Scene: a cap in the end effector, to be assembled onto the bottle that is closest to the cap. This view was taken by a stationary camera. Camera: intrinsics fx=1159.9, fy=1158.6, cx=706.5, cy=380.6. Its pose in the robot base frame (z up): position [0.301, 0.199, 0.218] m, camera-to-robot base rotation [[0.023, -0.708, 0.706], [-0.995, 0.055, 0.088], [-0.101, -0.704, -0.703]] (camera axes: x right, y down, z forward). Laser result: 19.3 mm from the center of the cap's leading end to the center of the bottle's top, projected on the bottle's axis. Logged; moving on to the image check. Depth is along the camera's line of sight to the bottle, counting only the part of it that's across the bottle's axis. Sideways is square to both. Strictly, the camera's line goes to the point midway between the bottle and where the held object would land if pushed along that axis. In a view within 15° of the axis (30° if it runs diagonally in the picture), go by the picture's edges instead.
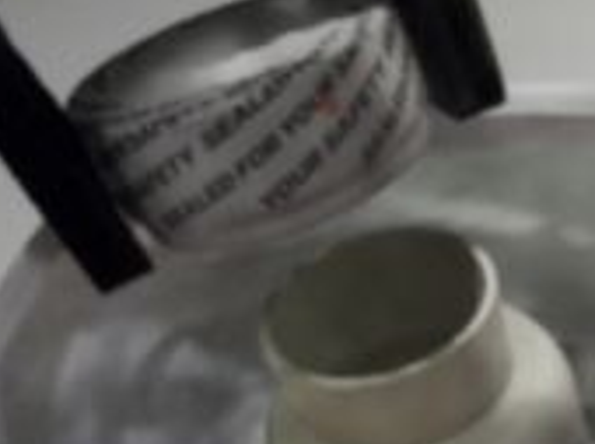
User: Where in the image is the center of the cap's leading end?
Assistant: [291, 173]
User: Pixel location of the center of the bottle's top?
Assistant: [377, 299]
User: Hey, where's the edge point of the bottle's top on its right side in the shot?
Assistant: [491, 258]
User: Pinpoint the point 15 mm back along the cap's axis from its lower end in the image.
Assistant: [237, 64]
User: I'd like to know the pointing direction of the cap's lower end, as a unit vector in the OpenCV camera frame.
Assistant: [0.22, 0.77, 0.60]
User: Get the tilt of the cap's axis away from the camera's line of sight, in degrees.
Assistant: 69 degrees
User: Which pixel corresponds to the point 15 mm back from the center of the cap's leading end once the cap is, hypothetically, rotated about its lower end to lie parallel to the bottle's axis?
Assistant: [247, 68]
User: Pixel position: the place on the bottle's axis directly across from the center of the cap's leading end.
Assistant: [330, 183]
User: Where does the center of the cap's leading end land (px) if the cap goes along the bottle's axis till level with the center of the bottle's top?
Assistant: [340, 288]
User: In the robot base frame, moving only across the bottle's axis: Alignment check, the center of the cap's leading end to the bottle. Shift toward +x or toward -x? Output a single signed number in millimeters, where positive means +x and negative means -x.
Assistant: -3.0
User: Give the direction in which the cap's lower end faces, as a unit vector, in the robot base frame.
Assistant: [-0.11, -0.12, -0.99]
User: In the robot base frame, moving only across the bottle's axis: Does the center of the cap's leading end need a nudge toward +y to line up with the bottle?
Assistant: no
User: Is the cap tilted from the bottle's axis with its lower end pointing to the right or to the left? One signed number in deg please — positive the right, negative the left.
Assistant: 3
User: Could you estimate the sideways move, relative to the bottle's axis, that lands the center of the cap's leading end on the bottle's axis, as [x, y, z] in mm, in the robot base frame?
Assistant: [-3.0, -6.0, 0.0]
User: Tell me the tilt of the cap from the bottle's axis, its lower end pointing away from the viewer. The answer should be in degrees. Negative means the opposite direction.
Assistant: -9
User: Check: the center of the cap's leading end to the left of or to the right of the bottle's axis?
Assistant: left
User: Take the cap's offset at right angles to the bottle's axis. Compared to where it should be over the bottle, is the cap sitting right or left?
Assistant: left
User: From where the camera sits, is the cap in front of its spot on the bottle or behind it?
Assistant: behind
